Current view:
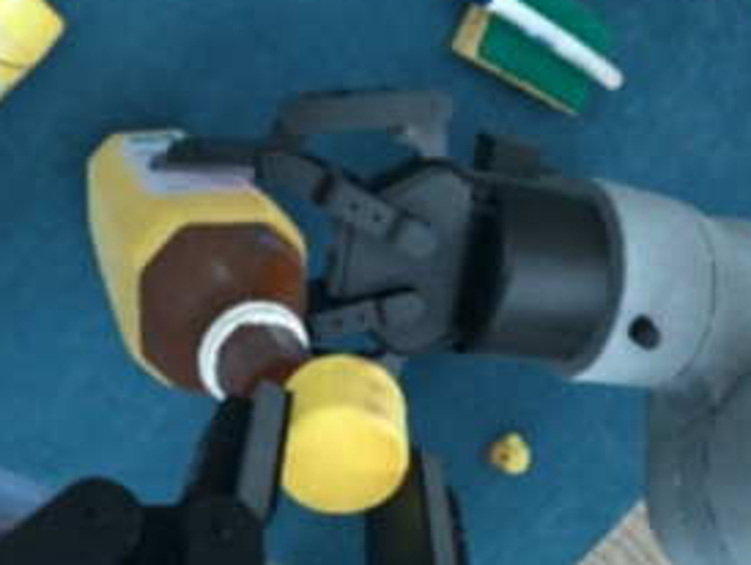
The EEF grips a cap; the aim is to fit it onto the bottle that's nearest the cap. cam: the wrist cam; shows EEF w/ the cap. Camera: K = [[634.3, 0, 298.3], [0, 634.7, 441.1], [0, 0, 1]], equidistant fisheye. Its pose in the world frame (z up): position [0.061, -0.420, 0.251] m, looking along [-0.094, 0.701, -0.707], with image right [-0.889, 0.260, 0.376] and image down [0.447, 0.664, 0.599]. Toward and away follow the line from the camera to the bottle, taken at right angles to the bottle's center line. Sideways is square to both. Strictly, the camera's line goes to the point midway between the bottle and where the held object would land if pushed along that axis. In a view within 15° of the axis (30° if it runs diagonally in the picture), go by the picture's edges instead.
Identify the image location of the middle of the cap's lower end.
(339, 410)
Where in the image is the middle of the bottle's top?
(281, 396)
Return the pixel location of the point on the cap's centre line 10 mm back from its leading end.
(338, 437)
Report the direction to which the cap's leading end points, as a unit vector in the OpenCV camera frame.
[0.07, -0.63, 0.78]
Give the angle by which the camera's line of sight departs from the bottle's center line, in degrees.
41
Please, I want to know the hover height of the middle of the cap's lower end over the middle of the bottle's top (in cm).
1.22
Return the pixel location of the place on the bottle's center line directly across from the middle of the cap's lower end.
(300, 425)
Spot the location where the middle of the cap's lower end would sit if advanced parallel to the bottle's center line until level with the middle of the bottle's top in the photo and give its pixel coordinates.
(318, 381)
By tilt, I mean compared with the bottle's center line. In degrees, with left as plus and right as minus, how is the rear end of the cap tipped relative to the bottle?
+22°
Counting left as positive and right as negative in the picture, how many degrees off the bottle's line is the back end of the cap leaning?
22°
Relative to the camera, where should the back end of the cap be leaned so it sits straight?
Away from the camera
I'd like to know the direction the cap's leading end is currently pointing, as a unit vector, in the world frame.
[-0.42, 0.15, -0.90]
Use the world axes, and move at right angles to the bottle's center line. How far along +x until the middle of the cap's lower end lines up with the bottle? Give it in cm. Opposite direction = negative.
0.97
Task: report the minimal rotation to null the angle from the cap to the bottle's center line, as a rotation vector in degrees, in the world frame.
[-9, -25, 0]
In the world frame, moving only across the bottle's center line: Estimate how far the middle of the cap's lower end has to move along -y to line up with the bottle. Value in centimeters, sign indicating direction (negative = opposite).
0.10
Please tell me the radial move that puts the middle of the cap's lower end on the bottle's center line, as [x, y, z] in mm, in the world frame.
[9.7, -1.0, 0.0]
